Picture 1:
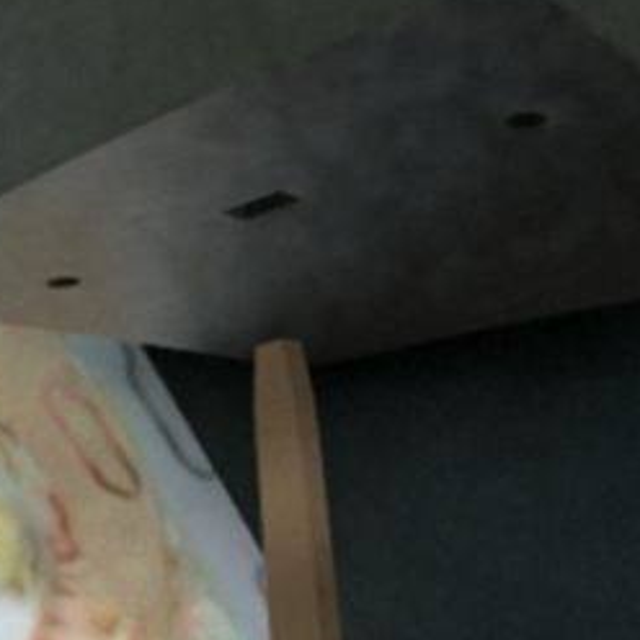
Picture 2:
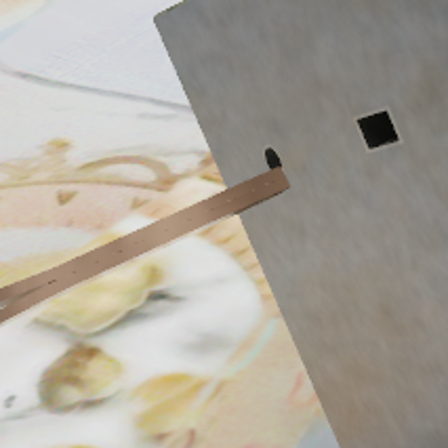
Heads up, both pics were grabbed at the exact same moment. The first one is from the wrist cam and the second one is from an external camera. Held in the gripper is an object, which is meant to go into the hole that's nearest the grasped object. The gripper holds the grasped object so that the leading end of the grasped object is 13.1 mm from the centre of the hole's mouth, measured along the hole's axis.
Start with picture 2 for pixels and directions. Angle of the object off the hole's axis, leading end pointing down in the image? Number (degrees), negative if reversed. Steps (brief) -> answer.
Leading end at (280, 179)
20 mm back along its center line: (116, 255)
If it were straight, that would be at (116, 251)
The difference has a component of 3.8 px down in the image
At about 9.95 px/mm, that's 3.8 / 9.95 = 0.4 mm
Its rear end leans asin(0.4 / 20) = 1° that way, so its leading end points up in the image
Answer: -1
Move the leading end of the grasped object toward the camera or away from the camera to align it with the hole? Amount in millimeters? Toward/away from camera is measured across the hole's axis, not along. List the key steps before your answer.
Picture 2: leading end at (280, 179), hole at (377, 130)
Picture 1: leading end at (277, 344), hole at (261, 206)
Let g be the gap along the axis, d the offset away from picture 2's camera, and s the offset downward in picture 2
s ≈ 0.7 mm
In picture 2 it looks 11.7 mm out along the axis: 0.87 g + 0.49 d = 11.7
In picture 1 it looks 0.1 mm across the axis (right is positive): -0.75 d + 0.66 s = 0.1
Solving: g = 13.2 mm, d = 0.5 mm
Answer: 0.5 mm toward
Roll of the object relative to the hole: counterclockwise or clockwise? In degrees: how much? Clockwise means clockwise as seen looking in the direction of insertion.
8° counterclockwise
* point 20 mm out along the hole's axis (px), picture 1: (284, 417)
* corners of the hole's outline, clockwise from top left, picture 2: (356, 119), (386, 110), (399, 140), (369, 149)
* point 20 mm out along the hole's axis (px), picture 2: (224, 196)
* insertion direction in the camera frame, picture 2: [0.72, -0.41, 0.56]
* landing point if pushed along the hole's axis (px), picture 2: (378, 137)
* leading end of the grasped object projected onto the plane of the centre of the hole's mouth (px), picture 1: (263, 209)
